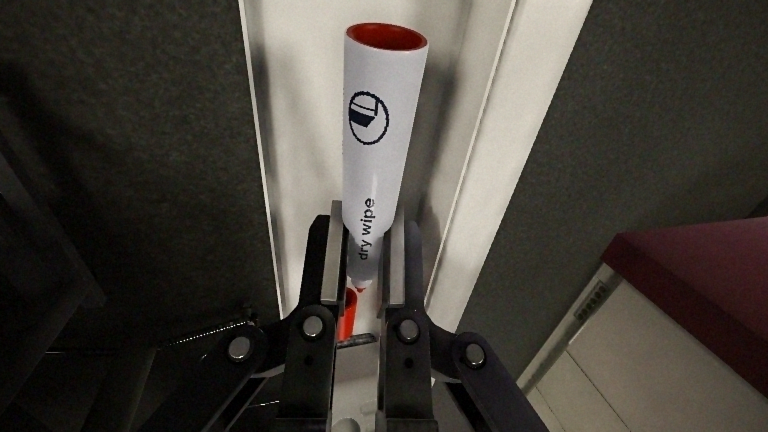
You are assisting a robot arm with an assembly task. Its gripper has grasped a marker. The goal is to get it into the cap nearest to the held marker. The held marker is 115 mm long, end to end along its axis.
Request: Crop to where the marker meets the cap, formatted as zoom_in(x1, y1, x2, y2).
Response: zoom_in(310, 200, 430, 320)
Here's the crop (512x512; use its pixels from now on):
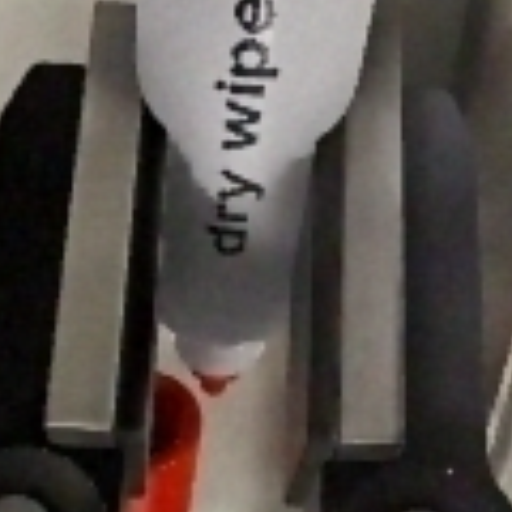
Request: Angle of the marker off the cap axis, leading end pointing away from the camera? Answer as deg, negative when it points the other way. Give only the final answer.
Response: 12
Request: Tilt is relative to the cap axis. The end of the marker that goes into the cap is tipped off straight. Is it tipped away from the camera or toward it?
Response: away
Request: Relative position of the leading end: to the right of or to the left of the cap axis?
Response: Right
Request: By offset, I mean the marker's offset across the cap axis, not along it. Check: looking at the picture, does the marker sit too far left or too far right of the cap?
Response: Too far right
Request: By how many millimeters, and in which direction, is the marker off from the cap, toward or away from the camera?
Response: 2.1 mm toward the camera
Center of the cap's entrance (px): [136, 416]
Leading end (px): [212, 392]
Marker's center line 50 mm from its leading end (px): [241, 117]
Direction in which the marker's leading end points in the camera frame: [-0.11, 0.67, 0.73]
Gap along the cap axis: 7.1 mm
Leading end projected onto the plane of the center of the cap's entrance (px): [209, 432]
